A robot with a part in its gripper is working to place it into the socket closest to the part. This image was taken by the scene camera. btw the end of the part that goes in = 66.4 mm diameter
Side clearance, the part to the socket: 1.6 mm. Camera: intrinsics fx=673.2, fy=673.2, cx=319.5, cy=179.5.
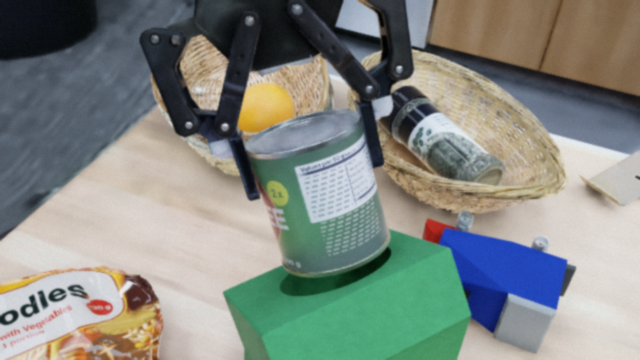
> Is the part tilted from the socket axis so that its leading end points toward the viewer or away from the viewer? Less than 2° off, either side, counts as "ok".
Away
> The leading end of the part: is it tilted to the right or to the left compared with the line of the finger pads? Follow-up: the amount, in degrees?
Right, 1°
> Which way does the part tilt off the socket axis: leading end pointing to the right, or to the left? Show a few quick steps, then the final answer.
Leading end at (336, 248)
50 mm back along its center line: (314, 171)
If it were straight, that would be at (308, 170)
The difference has a component of 4.3 px to the right
At about 1.74 px/mm, that's 4.3 / 1.74 = 2.5 mm
Its tail end leans asin(2.5 / 50) = 3° that way, so its leading end points to the left
=> Left
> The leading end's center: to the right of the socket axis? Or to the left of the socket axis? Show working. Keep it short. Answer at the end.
Leading end at (336, 248), socket at (335, 268)
Gap along the axis ≈ 10.6 mm
Pushed straight in, it lands at (341, 264)
Its miss has a component of 7.7 px to the right
Scale that way ≈ 1.68 px/mm
Offset = 7.7 / 1.68 = 4.6 mm
=> Right
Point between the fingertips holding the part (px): (318, 191)
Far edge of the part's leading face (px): (328, 227)
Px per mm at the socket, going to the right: 1.7
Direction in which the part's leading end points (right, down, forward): [0.26, 0.91, 0.33]
